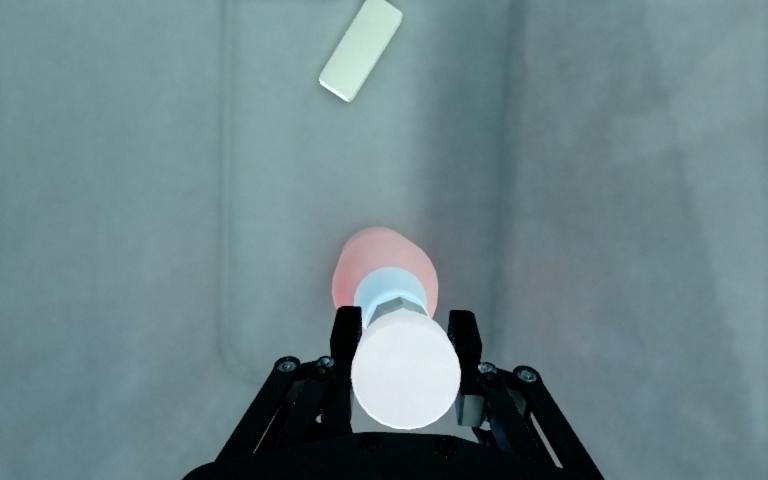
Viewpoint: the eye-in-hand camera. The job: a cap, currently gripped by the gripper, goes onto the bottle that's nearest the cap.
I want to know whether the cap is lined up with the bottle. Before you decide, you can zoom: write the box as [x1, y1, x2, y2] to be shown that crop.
[330, 250, 490, 410]
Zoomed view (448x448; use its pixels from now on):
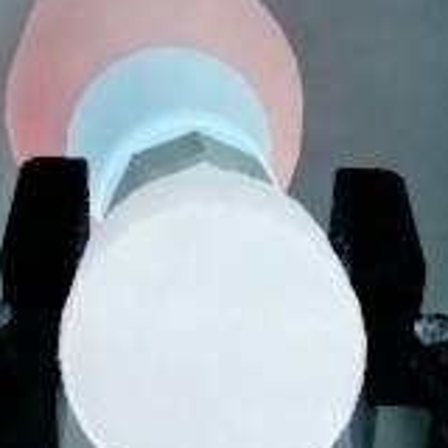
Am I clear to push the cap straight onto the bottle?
No. Swing the cap's back end 4 deg right and 6 deg to the far side, pivoting on its leading end. Move the cap 1 mm right. Then push it straight on.
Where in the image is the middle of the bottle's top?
(201, 245)
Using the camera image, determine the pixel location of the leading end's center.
(209, 305)
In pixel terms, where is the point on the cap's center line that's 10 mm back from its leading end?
(210, 332)
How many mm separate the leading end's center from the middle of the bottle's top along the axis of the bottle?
24 mm
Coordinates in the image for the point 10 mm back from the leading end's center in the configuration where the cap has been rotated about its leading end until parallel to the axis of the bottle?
(219, 340)
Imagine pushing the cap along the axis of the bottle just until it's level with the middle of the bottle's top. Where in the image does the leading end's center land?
(188, 241)
